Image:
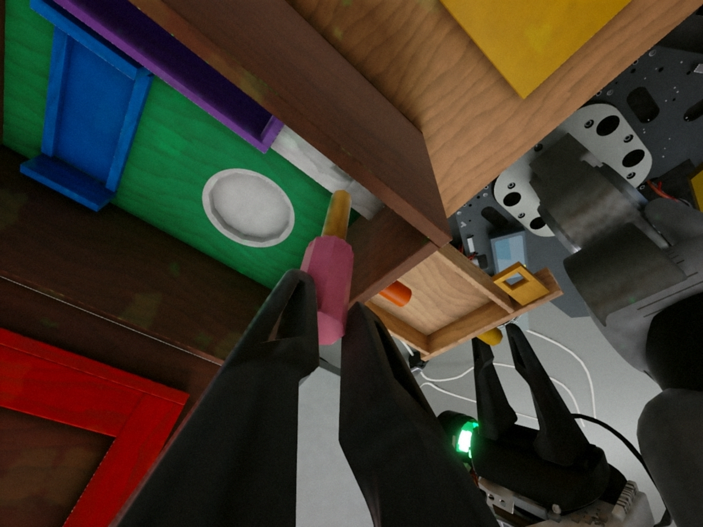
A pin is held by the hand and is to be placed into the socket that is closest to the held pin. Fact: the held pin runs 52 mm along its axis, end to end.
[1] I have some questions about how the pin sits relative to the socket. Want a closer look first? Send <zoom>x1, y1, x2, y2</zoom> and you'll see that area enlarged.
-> <zoom>270, 120, 420, 270</zoom>
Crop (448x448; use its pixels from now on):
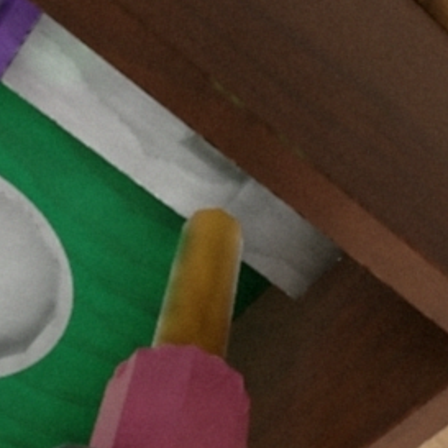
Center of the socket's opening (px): (234,137)
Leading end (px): (215,220)
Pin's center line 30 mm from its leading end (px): (178,403)
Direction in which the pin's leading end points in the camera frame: [0.08, -0.67, 0.74]
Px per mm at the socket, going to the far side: 8.3
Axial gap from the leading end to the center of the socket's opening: 12.7 mm
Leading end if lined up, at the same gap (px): (225,191)
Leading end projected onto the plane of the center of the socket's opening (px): (225,164)
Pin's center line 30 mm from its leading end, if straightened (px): (183,404)
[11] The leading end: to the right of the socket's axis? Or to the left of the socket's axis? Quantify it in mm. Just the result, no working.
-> Left, 0.4 mm
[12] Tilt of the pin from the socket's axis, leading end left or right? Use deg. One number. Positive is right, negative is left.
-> +1
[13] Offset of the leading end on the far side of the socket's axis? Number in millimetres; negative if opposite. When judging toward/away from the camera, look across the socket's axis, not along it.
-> +3.5
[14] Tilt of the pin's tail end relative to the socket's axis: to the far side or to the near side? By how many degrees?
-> 0 degrees
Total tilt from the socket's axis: 1 degree
